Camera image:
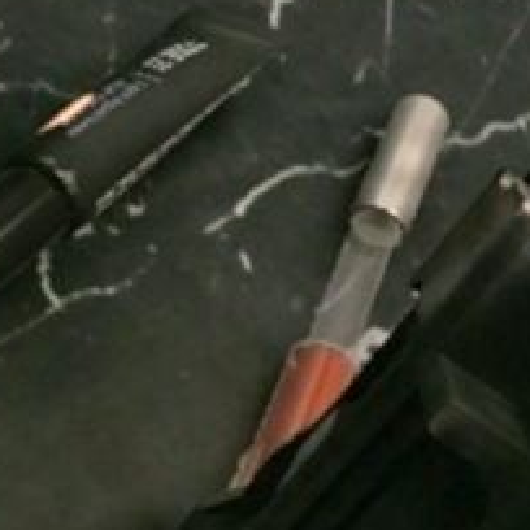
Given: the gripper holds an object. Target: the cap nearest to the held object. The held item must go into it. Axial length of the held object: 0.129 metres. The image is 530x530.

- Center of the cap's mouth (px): [376, 228]
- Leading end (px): [369, 241]
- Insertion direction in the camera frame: [0.33, -0.78, 0.53]
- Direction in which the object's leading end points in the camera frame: [0.30, -0.77, 0.57]
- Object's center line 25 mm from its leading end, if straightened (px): [335, 323]
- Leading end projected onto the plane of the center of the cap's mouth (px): [372, 234]
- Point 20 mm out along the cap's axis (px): [349, 292]
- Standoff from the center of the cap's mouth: 2.2 mm
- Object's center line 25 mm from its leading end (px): [339, 321]
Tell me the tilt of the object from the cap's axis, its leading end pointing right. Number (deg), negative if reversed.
-1.4
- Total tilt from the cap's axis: 3.0 deg
